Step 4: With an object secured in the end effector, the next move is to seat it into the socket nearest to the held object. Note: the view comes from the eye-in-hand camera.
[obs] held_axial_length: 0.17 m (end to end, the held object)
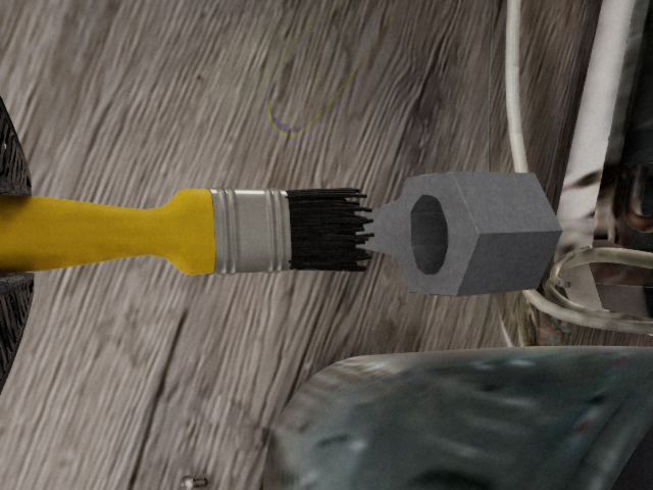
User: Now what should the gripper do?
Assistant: Move the object 2.7 mm toward the bottom of the picture. Then guide it straight in.
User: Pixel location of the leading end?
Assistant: (360, 229)
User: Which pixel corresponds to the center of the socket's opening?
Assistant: (429, 234)
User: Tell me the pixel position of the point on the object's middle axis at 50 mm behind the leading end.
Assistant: (229, 231)
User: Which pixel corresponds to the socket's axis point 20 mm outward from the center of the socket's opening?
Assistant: (385, 236)
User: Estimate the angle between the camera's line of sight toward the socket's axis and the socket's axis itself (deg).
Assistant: 50 degrees
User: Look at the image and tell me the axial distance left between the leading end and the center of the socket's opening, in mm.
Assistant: 30.2 mm
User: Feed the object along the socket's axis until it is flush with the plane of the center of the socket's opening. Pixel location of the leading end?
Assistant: (428, 227)
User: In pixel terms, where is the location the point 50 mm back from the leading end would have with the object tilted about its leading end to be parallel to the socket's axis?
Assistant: (227, 233)
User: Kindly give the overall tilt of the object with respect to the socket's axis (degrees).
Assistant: 2 degrees
